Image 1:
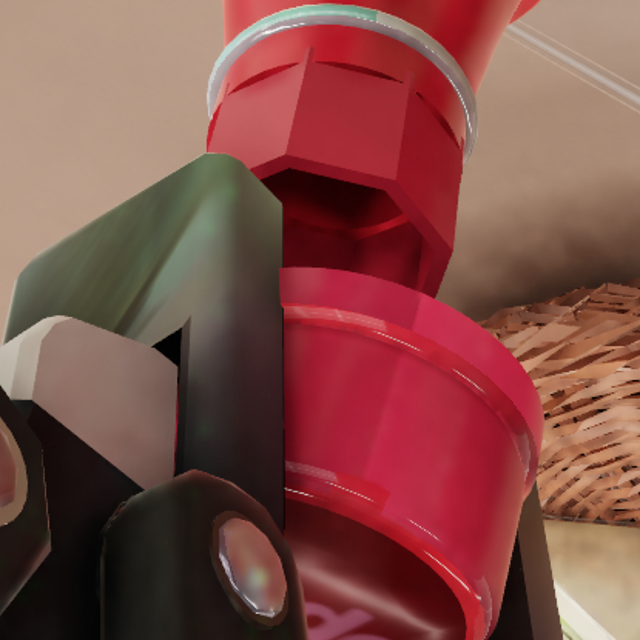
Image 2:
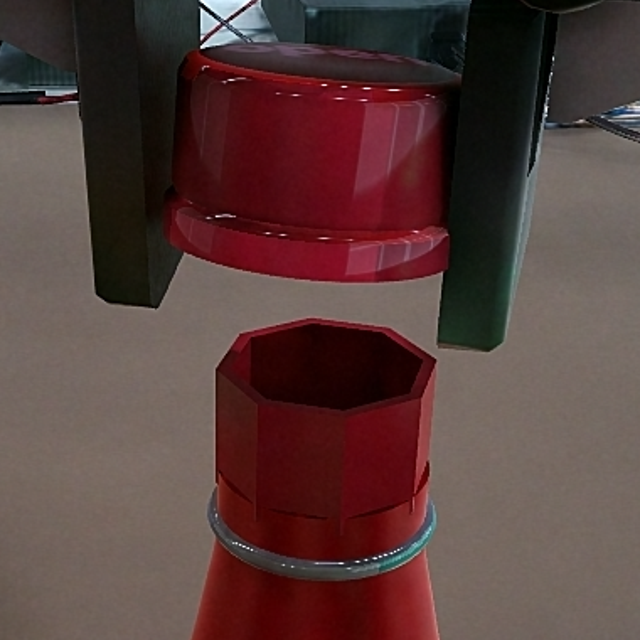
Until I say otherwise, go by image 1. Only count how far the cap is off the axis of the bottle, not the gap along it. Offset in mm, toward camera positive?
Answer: 3 mm
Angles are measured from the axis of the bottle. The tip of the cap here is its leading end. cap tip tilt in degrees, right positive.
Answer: 8
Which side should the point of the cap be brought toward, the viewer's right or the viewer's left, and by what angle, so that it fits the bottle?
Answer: The viewer's left, 8°
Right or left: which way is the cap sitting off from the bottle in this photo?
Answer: right
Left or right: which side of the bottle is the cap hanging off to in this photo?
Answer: right
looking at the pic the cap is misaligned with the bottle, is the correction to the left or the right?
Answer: to the left
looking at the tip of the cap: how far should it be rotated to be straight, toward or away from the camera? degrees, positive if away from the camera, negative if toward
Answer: +4°
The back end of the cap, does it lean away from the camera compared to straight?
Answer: Yes
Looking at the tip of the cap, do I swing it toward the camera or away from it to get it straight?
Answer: Away
